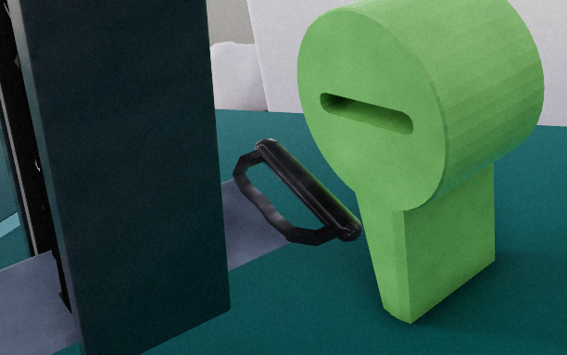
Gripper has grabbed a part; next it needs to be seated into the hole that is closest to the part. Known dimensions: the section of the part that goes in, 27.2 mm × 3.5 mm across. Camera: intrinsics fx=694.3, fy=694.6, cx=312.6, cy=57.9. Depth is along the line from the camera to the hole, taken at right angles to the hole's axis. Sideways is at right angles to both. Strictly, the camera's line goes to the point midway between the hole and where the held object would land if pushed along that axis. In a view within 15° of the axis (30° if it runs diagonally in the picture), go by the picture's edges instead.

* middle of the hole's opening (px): (363, 112)
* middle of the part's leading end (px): (316, 181)
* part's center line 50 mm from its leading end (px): (26, 322)
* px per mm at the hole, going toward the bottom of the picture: 4.8
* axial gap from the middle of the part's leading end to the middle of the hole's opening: 24.7 mm
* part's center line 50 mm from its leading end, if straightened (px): (31, 332)
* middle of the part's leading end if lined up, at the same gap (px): (269, 157)
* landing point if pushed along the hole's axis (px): (412, 130)
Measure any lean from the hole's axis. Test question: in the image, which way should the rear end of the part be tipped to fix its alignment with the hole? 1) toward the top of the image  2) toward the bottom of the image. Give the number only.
2
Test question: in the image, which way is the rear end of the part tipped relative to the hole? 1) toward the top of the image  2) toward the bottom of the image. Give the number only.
1
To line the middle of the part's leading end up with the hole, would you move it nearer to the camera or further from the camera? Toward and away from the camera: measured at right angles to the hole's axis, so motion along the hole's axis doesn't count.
further
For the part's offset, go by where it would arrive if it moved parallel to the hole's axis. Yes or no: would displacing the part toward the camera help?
No
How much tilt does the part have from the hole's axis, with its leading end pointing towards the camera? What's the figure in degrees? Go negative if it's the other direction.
1
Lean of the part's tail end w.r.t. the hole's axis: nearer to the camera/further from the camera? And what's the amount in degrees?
further, 1°
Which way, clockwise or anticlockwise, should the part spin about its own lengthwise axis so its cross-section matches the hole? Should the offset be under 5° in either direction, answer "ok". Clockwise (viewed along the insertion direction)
anticlockwise
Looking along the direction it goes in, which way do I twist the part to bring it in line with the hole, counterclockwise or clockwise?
Twist it 23° counterclockwise.
